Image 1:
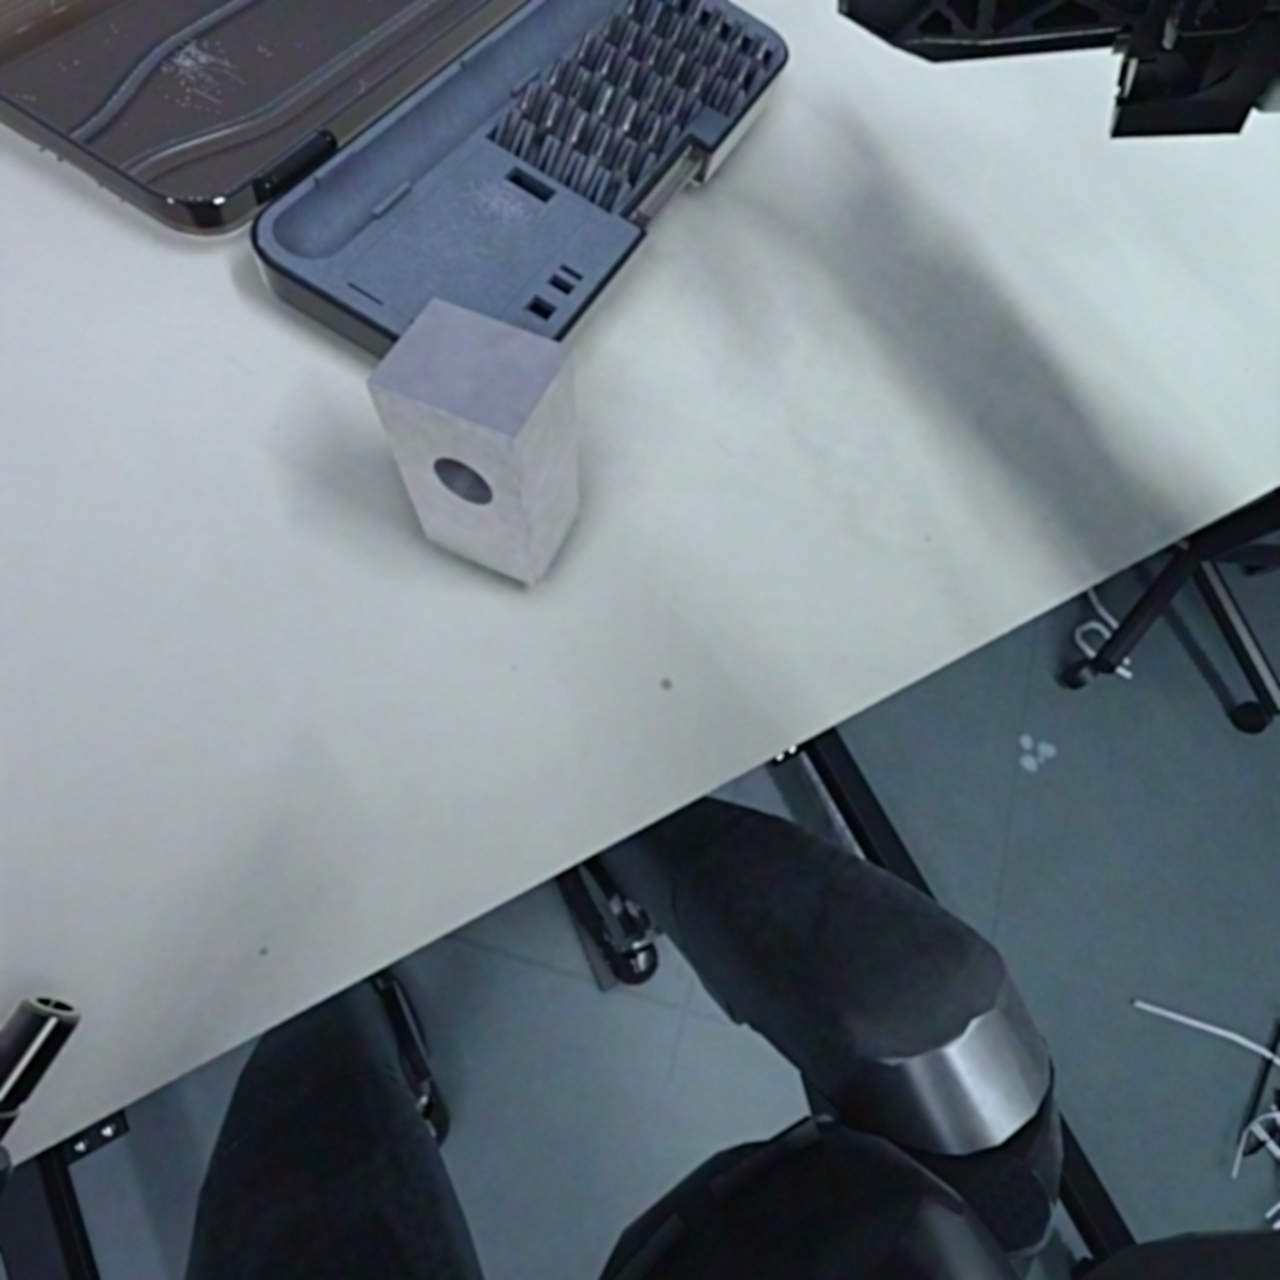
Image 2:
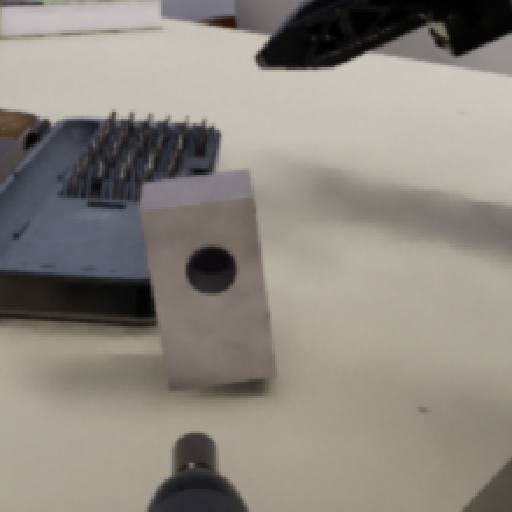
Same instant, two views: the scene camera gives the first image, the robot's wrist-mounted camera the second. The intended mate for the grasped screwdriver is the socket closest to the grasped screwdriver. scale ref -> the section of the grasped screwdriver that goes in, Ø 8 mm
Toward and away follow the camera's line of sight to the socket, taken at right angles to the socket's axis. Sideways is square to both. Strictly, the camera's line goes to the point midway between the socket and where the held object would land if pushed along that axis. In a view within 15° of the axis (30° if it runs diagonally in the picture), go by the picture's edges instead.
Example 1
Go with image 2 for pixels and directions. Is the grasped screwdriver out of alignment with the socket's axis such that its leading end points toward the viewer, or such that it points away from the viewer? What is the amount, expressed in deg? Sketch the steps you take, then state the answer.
Leading end at (194, 451)
10 mm back along its center line: (195, 483)
If it were straight, that would be at (194, 486)
The difference has a component of 2.0 px toward the viewer
At about 5.59 px/mm, that's 2.0 / 5.59 = 0.4 mm
Its tail end leans asin(0.4 / 10) = 2° that way, so its leading end points away from the viewer
Answer: 2 deg away

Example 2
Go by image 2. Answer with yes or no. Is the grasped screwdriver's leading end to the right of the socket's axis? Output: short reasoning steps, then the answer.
Leading end at (194, 451), socket at (211, 270)
Gap along the axis ≈ 101.8 mm
Pushed straight in, it lands at (197, 241)
Its miss has a component of 13.4 px to the left
Scale that way ≈ 3.82 px/mm
Offset = 13.4 / 3.82 = 3.5 mm
Answer: No

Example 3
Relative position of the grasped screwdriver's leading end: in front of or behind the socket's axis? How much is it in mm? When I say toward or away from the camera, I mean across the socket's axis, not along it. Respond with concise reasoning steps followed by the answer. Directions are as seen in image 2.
Image 2: leading end at (194, 451), socket at (211, 270)
Image 1: leading end at (55, 1004), socket at (463, 482)
Let g be the gap along the axis, d the offset away from image 2's camera, and s the offset to the right in image 2
s ≈ -3.5 mm
In image 2 it looks 29.8 mm out along the axis: 0.37 g + 0.93 d + 0.02 s = 29.8
In image 1 it looks 86.8 mm out along the axis: 0.88 g + 0.44 d - 0.16 s = 86.8
Solving: g = 102.3 mm, d = -8.6 mm
Answer: 8.6 mm in front
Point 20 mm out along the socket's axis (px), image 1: (412, 558)
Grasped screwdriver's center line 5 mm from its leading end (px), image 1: (26, 1046)
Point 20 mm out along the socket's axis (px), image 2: (212, 300)
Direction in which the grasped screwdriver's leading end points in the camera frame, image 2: [-0.08, -0.25, 0.97]
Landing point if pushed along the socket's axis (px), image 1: (444, 449)
